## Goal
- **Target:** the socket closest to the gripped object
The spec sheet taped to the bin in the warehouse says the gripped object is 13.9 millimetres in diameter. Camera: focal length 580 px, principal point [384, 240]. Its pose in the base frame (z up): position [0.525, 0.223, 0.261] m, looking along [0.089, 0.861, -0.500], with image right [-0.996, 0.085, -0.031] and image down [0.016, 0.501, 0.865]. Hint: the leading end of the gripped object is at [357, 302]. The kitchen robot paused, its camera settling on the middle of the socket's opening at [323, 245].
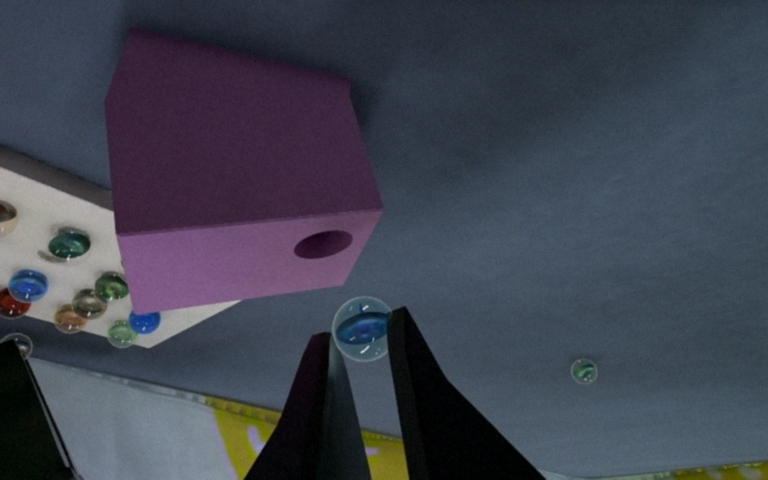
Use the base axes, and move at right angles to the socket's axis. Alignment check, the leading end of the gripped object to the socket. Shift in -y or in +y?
+y
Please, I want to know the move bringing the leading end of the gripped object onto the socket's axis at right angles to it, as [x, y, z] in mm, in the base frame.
[4.4, 3.0, 0.9]
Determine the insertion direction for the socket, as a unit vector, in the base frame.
[0.28, -0.12, -0.95]
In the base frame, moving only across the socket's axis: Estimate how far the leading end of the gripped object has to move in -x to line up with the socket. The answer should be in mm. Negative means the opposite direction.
-4.4
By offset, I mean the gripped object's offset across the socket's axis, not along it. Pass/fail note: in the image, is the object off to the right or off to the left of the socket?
Off to the right
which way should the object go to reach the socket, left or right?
left
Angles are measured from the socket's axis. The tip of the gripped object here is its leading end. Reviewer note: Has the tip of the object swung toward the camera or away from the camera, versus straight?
The tip has swung 16° away from the camera.
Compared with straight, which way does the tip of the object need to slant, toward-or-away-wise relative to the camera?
Toward the camera
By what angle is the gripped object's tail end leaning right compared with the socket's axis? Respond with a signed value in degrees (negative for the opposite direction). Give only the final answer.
-1
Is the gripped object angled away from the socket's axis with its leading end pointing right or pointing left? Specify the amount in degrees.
1 degree right
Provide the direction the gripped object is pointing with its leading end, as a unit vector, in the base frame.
[0.28, 0.16, -0.95]
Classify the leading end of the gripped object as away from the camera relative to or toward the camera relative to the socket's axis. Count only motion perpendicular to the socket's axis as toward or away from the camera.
toward
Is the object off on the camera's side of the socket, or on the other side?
the camera's side
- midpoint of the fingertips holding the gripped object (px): [378, 365]
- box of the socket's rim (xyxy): [293, 230, 352, 258]
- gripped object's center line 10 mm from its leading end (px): [367, 340]
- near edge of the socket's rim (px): [319, 232]
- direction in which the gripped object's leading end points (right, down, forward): [-0.24, -0.74, 0.63]
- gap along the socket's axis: 17.4 mm
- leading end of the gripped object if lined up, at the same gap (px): [340, 312]
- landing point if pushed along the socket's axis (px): [339, 235]
